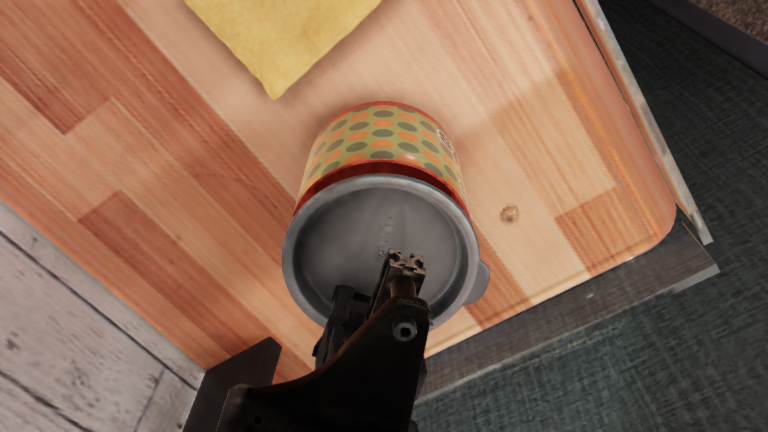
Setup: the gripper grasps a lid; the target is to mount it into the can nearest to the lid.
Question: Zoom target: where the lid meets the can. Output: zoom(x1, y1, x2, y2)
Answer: zoom(220, 90, 530, 400)
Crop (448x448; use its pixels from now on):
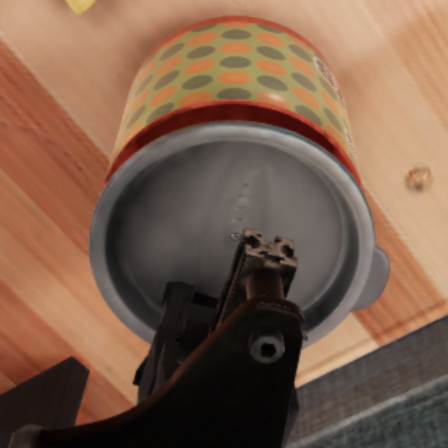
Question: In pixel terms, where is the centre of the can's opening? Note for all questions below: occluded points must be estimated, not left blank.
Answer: (233, 219)
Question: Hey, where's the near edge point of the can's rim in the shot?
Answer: (236, 103)
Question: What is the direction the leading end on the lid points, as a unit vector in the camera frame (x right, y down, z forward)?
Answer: [-0.01, -0.47, 0.88]
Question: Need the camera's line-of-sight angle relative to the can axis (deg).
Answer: 34.1°
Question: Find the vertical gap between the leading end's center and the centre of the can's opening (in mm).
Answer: 4.4 mm
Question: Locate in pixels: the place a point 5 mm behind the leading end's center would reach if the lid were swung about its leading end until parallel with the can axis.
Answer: (231, 251)
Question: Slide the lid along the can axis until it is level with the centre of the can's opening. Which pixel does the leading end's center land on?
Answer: (232, 229)
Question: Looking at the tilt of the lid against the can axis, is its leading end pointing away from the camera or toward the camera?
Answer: Away
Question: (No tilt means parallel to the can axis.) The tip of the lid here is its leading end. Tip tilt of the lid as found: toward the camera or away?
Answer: As found, the tip is tilted 3.3° away from the camera.
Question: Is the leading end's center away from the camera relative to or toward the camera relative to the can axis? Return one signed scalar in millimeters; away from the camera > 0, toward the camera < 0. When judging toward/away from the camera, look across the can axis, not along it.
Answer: 2.9
